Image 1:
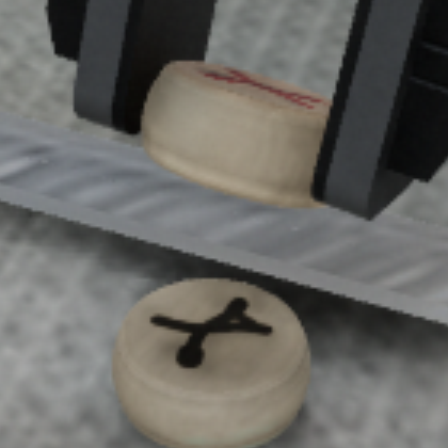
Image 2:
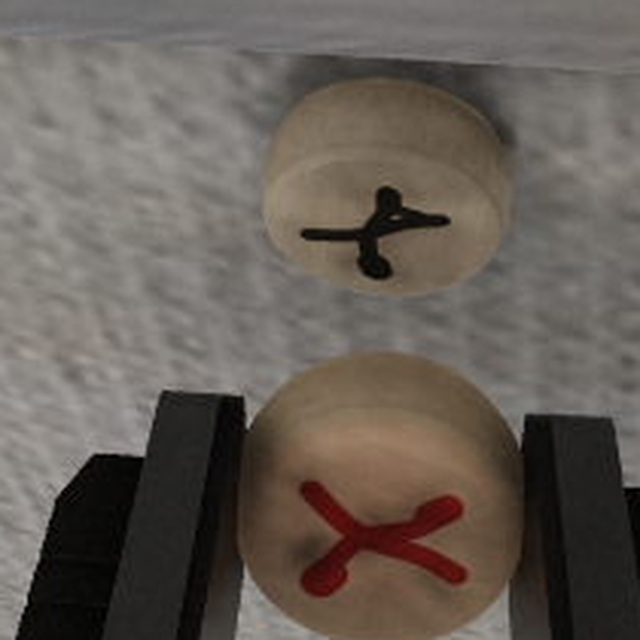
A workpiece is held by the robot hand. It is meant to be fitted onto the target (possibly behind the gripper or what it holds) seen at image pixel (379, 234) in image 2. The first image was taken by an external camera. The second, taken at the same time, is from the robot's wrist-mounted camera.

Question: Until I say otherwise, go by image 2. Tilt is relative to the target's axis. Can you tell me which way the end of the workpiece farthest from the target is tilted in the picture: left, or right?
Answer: Right
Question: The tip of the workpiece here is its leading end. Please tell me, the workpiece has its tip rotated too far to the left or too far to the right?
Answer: Too far to the left.
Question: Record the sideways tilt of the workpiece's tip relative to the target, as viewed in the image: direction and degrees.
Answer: Left, 2°
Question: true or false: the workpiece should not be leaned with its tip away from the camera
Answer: true
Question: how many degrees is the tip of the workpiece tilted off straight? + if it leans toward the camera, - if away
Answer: -27°
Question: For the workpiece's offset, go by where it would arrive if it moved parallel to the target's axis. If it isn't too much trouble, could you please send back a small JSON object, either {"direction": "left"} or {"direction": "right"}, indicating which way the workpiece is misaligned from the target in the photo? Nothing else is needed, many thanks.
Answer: {"direction": "right"}
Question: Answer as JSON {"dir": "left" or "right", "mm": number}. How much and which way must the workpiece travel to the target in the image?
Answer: {"dir": "left", "mm": 2.8}
